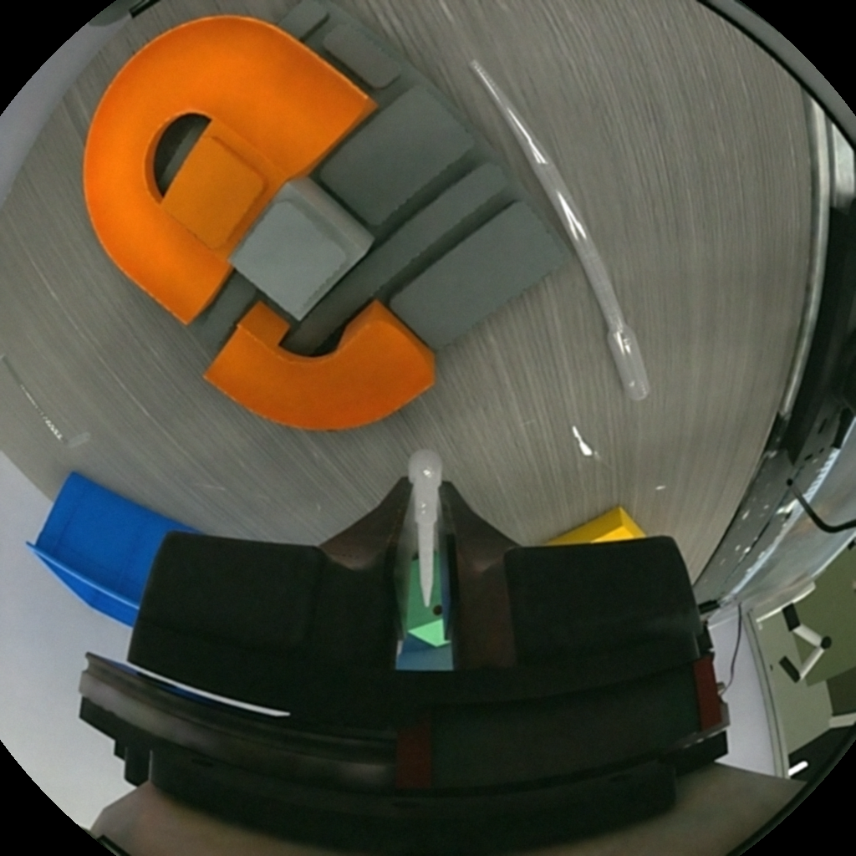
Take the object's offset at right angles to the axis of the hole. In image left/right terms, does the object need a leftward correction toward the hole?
No
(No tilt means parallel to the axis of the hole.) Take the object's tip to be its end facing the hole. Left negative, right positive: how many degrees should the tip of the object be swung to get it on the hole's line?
24°
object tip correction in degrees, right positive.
24
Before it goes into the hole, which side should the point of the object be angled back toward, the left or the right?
It should be angled back toward the right.
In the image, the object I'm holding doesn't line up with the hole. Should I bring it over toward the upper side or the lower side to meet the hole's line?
lower
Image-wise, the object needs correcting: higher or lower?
Lower
